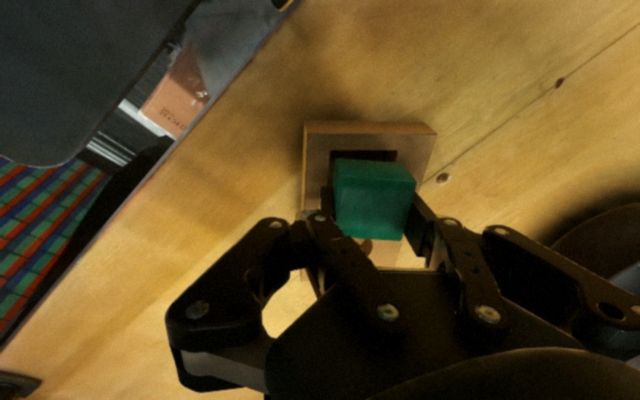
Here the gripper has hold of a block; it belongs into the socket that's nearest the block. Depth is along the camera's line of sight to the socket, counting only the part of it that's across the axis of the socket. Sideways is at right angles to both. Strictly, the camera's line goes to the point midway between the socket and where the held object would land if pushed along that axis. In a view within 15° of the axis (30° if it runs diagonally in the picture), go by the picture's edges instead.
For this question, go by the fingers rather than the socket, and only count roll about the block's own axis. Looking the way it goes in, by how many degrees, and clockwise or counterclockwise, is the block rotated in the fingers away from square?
It's rotated 2° clockwise away from square.
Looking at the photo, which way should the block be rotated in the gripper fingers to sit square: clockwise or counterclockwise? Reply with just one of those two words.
counterclockwise
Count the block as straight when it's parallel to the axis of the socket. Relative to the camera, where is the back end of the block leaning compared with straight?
Toward the camera
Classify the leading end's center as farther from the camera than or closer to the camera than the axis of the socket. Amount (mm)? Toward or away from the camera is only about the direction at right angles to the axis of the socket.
1 mm farther
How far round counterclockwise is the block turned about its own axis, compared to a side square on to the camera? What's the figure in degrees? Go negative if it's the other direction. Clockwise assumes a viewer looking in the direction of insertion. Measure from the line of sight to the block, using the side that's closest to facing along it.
-27
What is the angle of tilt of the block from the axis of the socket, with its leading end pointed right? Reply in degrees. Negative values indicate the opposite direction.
2
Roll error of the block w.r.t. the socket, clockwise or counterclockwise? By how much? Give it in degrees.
2 degrees clockwise
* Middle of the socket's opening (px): [359, 178]
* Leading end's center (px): [364, 188]
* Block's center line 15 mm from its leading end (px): [368, 200]
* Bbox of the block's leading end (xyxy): [328, 157, 403, 217]
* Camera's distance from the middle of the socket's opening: 18.3 cm
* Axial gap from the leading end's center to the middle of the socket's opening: 11 mm
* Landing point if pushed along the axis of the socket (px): [360, 179]
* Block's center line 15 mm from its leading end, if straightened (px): [371, 203]
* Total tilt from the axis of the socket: 10 degrees
